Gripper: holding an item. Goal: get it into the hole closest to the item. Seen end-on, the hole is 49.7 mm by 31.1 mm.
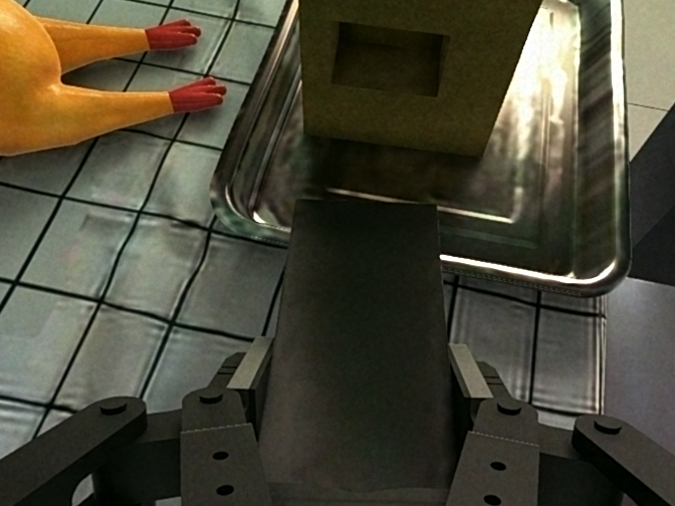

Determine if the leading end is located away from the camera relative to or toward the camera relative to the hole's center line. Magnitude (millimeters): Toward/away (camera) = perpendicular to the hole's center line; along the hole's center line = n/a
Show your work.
Leading end at [365, 232], hole at [387, 61]
Gap along the axis ≈ 90.0 mm
Pushed straight in, it lands at [387, 61]
Its miss has a component of 0.5 px away from the camera
Scale that way ≈ 2.03 px/mm
Offset = 0.5 / 2.03 = 0.2 mm
Final answer: Away, 0.2 mm
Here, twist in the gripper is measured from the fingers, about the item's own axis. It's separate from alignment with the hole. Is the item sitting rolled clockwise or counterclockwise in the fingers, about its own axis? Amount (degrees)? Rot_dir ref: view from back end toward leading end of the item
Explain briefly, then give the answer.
Across its leading end, its midline runs from [298, 230] to [433, 234]
Square in the fingers, that would run from [298, 229] to [433, 235]
So it's rolled about 0°
Final answer: 0°
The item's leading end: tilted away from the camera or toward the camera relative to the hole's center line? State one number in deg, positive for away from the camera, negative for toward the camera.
13
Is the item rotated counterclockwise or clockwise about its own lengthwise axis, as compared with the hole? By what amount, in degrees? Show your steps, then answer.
Across its leading end, its midline runs from [298, 230] to [433, 234]
Matched to the hole, that would run from [298, 226] to [432, 237]
So it's rolled about 3° counterclockwise
Final answer: Counterclockwise, 3°
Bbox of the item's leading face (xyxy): [295, 196, 438, 264]
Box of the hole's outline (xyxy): [330, 20, 452, 97]
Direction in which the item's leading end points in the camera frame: [0.04, -0.78, 0.63]
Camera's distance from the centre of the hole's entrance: 25.5 cm
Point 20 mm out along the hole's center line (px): [383, 94]
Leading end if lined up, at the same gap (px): [365, 232]
